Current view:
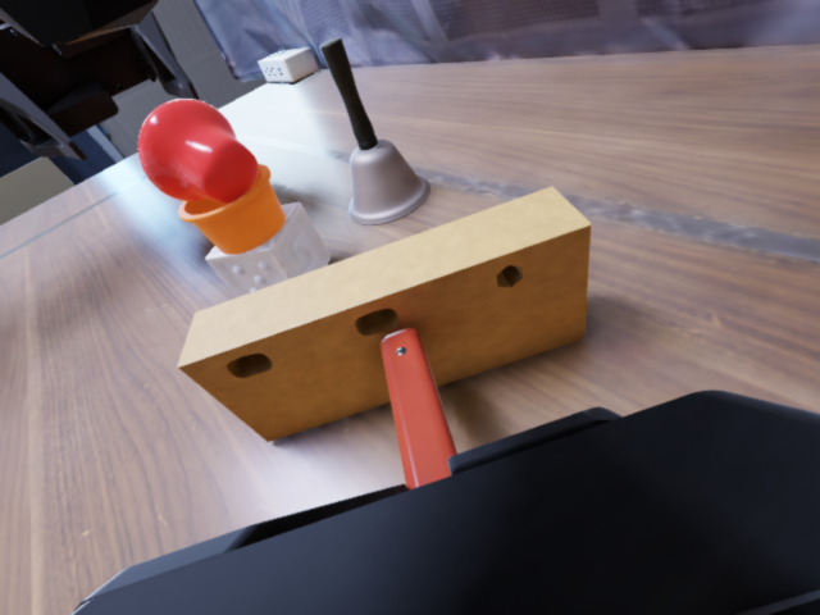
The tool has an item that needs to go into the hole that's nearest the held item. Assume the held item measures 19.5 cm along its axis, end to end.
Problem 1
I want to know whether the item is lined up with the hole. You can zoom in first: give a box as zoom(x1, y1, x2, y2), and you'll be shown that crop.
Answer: zoom(310, 280, 500, 470)
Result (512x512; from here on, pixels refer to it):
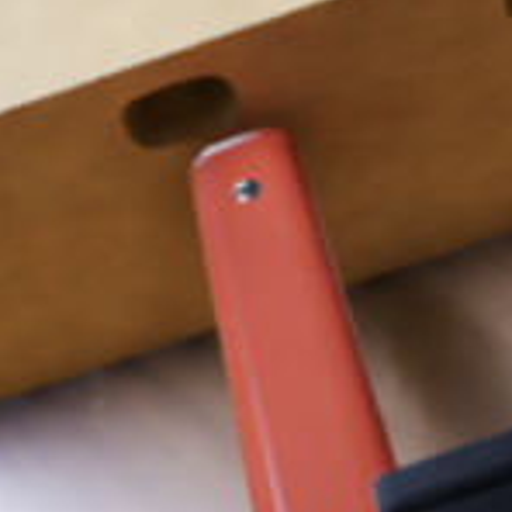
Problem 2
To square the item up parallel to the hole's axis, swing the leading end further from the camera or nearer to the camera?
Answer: nearer
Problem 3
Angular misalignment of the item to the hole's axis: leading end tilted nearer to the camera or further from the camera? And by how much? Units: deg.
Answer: 4 deg further
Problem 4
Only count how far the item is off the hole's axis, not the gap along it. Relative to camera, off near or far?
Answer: Far
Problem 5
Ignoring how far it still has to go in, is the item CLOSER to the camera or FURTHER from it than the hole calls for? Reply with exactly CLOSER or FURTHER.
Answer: FURTHER
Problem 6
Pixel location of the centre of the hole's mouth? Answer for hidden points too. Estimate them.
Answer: (180, 112)
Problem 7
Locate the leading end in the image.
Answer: (242, 151)
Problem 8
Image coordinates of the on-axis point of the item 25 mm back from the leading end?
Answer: (272, 272)
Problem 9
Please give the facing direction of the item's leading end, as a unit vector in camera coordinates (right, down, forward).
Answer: [-0.19, -0.61, 0.77]
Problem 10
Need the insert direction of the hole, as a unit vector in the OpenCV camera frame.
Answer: [-0.18, -0.66, 0.73]
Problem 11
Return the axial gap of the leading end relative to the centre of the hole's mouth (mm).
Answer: 2.6
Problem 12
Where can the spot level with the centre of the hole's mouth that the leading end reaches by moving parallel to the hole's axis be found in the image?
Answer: (239, 139)
